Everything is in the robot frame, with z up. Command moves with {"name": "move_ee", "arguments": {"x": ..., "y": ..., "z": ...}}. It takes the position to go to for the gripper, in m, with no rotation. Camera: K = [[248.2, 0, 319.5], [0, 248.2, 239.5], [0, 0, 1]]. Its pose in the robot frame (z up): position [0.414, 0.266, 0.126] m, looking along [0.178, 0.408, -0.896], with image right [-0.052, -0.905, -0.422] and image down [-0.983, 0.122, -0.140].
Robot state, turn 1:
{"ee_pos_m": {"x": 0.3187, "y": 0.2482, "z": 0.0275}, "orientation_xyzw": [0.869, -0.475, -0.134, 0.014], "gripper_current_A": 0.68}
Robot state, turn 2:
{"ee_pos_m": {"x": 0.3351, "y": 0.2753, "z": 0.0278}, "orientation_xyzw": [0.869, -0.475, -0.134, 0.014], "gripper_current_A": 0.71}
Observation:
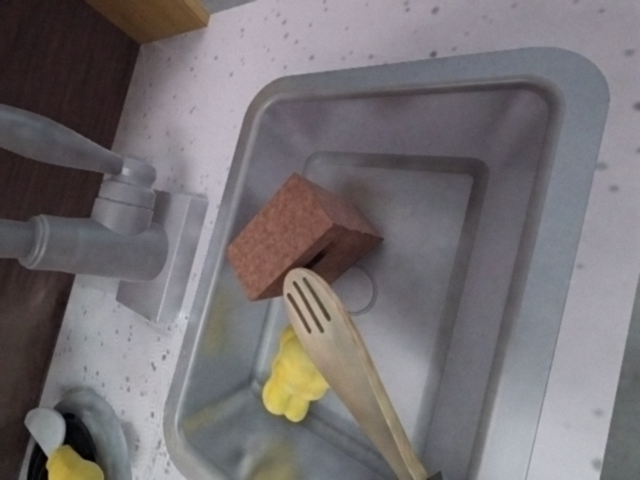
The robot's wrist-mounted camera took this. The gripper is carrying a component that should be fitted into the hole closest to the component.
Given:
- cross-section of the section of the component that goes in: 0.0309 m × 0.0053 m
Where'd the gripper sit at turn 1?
{"x": 0.3187, "y": 0.2482, "z": 0.0275}
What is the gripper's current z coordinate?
0.0278
